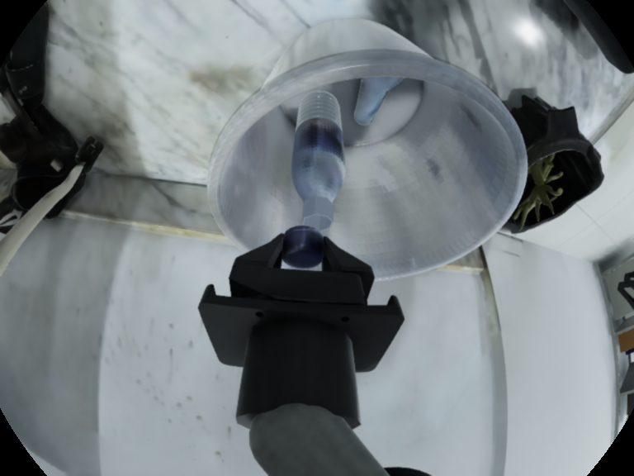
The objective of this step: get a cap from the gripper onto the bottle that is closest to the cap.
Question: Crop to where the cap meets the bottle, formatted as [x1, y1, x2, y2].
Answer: [260, 180, 360, 280]
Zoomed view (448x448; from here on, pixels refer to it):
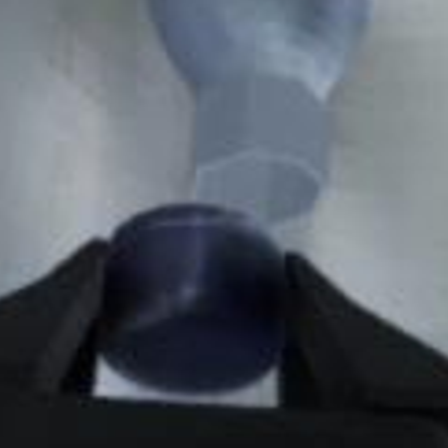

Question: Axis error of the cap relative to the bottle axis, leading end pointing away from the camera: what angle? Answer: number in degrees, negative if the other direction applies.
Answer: 6

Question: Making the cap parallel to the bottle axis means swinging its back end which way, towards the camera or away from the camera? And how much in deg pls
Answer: Away, 6°

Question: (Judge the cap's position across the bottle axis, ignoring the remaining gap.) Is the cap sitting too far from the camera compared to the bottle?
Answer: No

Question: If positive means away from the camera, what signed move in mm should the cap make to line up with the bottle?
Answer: +8.0 mm

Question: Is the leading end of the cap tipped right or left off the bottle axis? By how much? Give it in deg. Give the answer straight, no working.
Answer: 0°
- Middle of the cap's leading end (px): (194, 251)
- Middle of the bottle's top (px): (258, 192)
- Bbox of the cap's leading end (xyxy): [108, 197, 281, 299]
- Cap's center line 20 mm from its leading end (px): (189, 340)
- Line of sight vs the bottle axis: 57°
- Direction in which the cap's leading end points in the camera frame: [0.02, -0.81, 0.58]
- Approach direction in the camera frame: [0.01, -0.87, 0.50]
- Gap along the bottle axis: 0.0194 m
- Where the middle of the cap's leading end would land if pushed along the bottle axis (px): (198, 168)
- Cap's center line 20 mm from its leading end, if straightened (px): (190, 346)
